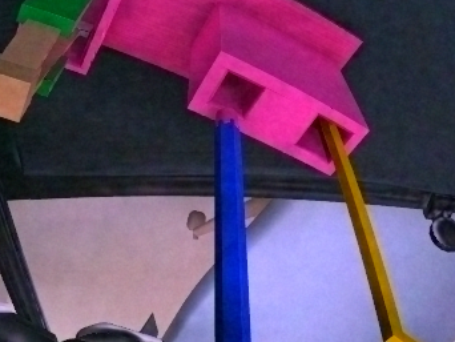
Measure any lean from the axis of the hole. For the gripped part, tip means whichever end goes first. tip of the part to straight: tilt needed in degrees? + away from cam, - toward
+5°

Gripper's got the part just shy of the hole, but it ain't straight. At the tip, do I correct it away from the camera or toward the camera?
Away

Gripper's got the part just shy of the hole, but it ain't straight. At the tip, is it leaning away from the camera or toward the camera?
Toward

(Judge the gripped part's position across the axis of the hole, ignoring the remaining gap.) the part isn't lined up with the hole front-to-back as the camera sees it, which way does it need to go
forward, toward the camera

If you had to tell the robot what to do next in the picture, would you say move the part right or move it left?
I'd say move it right.
